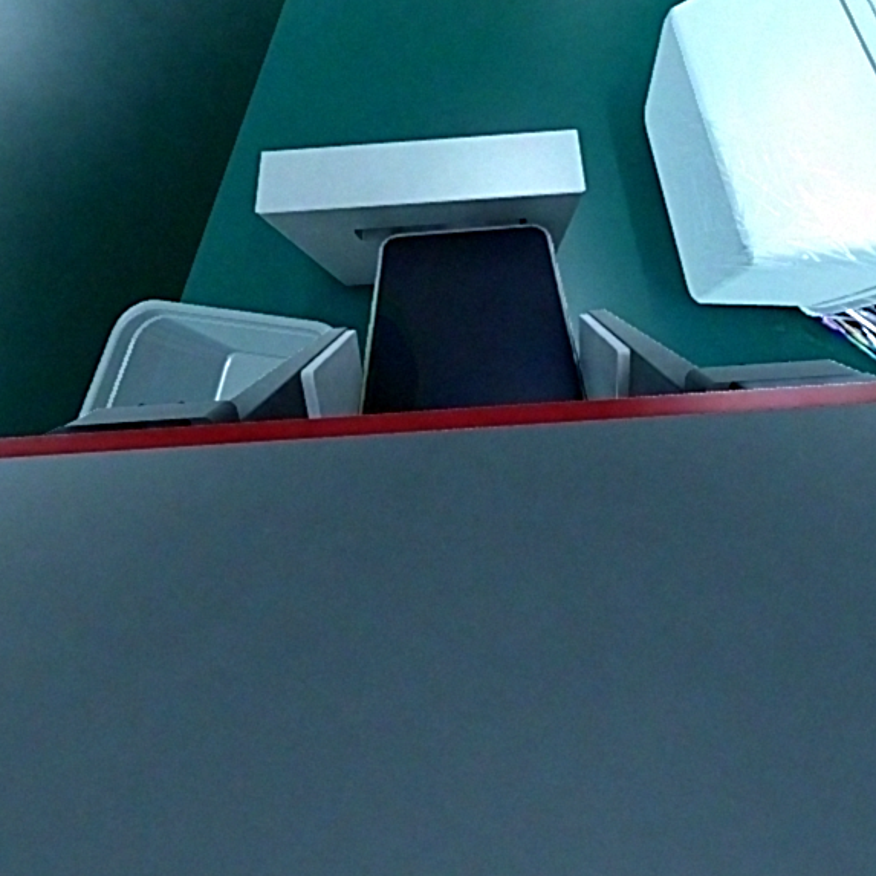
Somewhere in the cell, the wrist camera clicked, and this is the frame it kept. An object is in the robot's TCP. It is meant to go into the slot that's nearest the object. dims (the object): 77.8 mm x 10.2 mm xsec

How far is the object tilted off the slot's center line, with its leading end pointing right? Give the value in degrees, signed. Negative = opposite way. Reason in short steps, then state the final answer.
Leading end at (464, 234)
50 mm back along its center line: (468, 325)
If it were straight, that would be at (469, 339)
The difference has a component of 1.6 px left
At about 2.41 px/mm, that's 1.6 / 2.41 = 0.7 mm
Its rear end leans asin(0.7 / 50) = 1° that way, so its leading end points right
Final answer: 1

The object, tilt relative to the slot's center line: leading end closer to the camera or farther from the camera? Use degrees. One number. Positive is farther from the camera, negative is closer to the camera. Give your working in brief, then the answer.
If it were straight, the object would be seen about 64° from end-on
It's seen about 44° from end-on
Its rear end leans 64 - 44 = 20° closer to the camera, so its leading end points farther from the camera
Final answer: 20
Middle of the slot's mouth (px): (441, 230)
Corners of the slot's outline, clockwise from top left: (351, 229), (528, 218), (525, 231), (361, 241)
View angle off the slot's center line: 64 degrees
